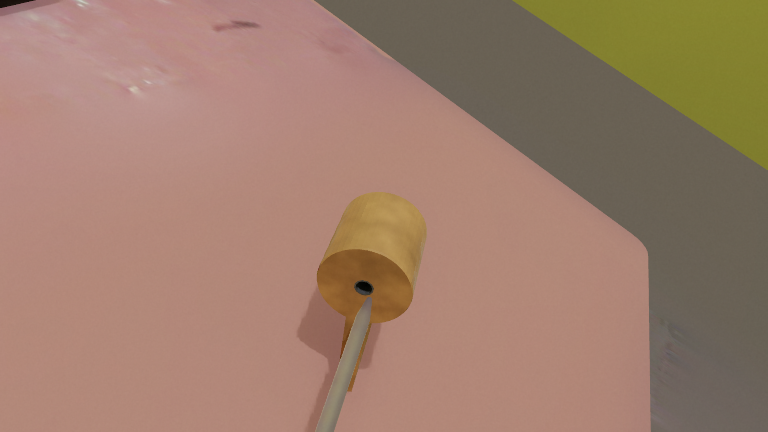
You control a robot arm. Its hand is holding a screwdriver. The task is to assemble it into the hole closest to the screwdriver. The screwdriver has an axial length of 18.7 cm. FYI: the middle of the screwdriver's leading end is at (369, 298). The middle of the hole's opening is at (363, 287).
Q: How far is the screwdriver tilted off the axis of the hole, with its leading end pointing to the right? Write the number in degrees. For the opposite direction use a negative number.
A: 1
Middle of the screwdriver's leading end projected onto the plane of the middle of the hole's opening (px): (372, 290)
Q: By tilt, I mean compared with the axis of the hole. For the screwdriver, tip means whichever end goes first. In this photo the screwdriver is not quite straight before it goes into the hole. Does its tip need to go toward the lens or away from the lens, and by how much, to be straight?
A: Away from the lens, 2°
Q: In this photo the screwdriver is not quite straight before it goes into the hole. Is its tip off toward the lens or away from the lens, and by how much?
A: Toward the lens, 2°
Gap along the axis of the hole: 0.35 cm
